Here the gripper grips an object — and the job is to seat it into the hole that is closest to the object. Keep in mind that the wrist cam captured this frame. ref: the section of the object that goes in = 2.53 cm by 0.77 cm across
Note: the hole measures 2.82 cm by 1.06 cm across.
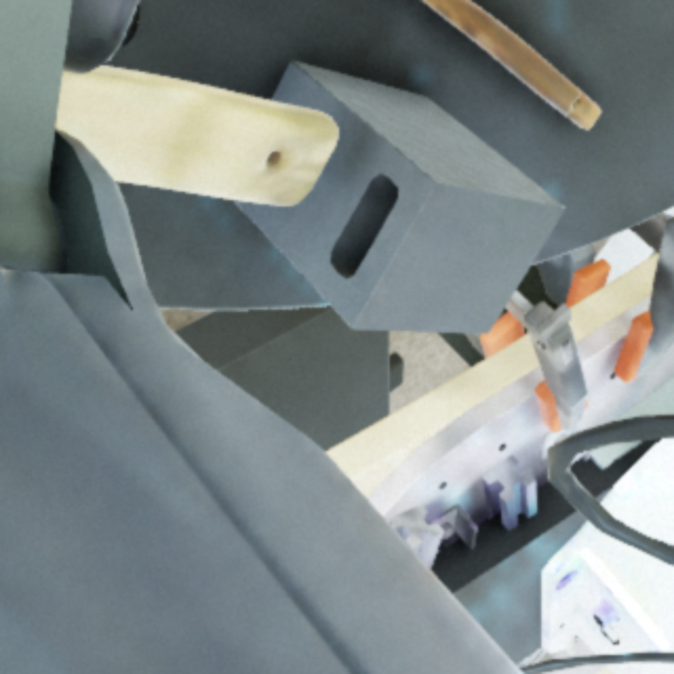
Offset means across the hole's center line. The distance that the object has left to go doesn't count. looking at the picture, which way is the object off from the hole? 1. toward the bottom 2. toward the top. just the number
2
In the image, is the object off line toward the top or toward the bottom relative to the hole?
Toward the top
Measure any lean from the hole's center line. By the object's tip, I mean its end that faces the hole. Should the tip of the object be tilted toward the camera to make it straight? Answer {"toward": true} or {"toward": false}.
{"toward": true}
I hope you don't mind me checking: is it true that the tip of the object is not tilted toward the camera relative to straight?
Yes
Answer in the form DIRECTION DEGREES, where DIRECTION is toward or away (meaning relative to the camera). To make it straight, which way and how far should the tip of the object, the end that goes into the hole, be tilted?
toward 5
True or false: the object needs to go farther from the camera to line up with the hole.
False
